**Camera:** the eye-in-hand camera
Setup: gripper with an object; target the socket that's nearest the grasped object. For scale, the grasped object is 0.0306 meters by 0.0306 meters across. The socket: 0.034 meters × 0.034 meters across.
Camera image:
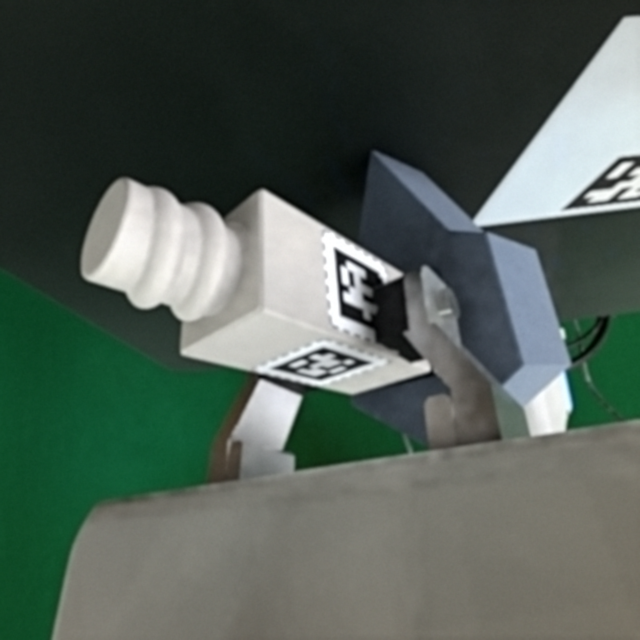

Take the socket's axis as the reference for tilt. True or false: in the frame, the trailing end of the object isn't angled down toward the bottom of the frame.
True

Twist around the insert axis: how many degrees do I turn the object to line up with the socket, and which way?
3°, clockwise

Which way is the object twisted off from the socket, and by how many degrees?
Counterclockwise, 3°

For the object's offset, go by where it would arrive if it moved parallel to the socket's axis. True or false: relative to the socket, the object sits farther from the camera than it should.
True

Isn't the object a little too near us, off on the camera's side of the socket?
No

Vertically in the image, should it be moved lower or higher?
Higher

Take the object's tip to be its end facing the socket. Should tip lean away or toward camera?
toward

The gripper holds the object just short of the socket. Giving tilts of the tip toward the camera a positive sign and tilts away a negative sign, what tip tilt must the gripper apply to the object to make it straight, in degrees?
+5°
